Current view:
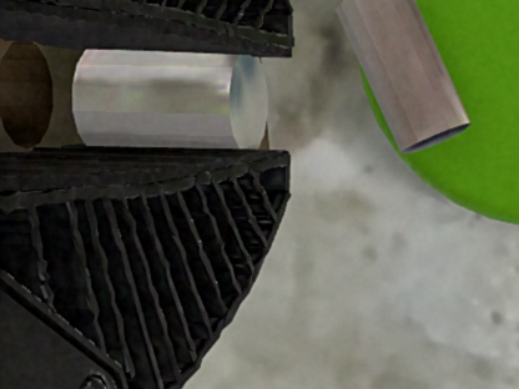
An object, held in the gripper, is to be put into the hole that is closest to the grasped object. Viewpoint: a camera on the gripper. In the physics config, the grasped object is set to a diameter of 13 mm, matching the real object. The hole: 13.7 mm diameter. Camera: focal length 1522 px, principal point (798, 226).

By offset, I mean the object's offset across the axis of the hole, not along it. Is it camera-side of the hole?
Yes.
